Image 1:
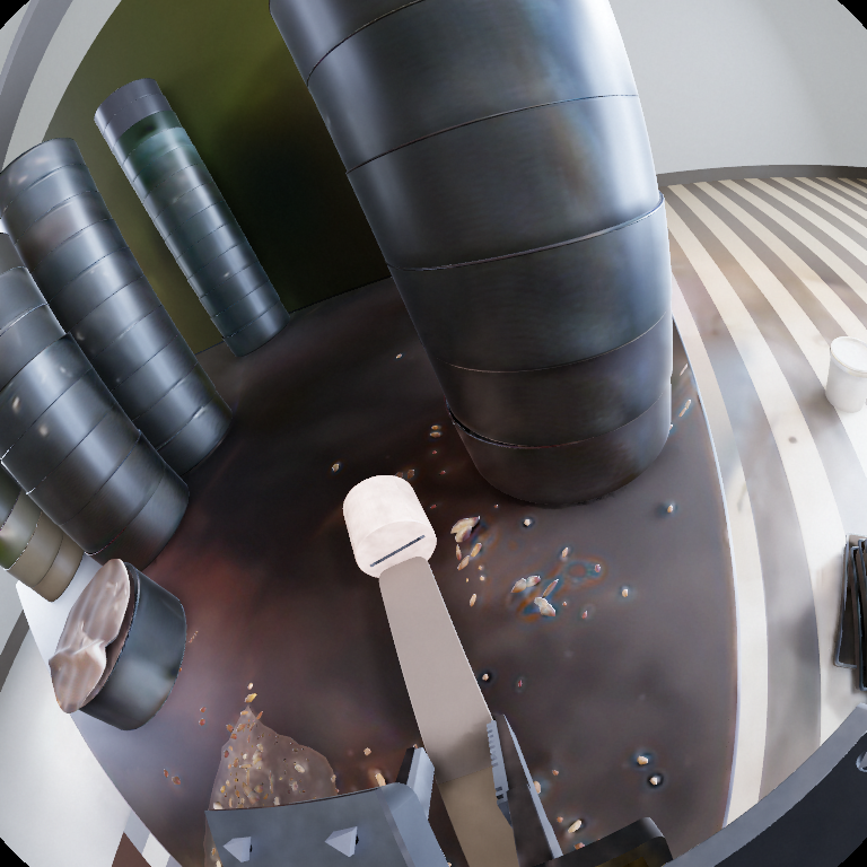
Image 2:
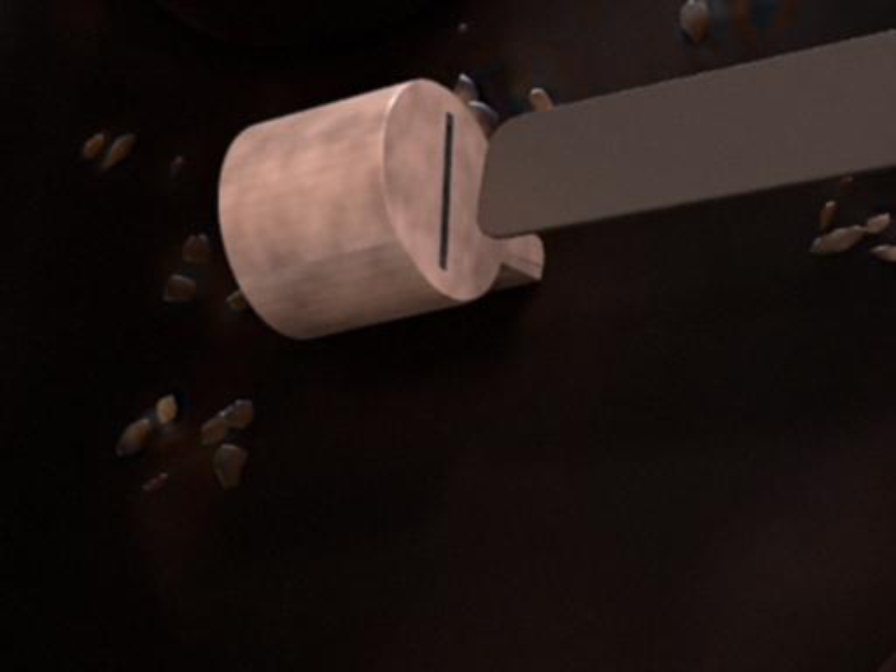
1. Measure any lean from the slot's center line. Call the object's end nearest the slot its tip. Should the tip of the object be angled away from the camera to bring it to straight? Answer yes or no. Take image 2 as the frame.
no
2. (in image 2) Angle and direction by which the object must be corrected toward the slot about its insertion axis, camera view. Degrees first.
6.2° counterclockwise
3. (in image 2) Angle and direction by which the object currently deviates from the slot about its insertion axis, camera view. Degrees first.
6.2° clockwise
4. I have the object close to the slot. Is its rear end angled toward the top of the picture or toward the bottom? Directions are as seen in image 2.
Bottom
